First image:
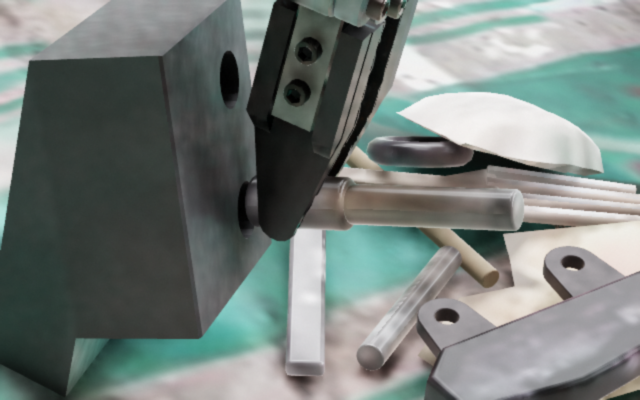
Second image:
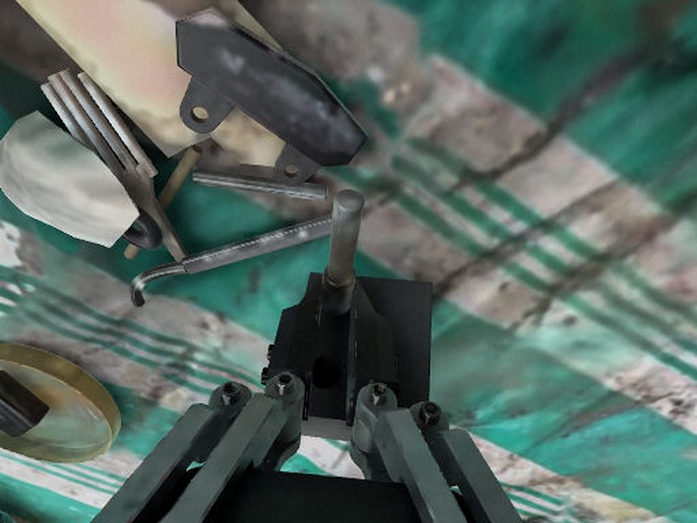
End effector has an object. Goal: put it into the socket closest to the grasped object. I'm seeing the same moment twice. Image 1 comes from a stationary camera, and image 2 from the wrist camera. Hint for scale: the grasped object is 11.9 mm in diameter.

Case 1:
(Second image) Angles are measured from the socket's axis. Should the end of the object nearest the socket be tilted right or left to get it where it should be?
right
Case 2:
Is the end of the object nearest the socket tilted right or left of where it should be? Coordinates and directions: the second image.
left
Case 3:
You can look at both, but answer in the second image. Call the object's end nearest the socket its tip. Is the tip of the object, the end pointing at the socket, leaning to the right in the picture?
No
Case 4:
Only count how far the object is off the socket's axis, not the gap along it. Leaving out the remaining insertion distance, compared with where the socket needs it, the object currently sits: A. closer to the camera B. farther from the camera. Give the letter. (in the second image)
A
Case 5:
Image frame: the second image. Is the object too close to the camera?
Yes.
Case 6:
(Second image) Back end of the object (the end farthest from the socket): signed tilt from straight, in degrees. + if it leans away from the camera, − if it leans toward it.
-2°
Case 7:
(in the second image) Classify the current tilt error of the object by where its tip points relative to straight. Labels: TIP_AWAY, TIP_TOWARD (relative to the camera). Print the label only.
TIP_AWAY
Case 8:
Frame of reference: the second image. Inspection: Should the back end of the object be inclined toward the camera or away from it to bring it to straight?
The back end should be inclined 2° away from the camera.
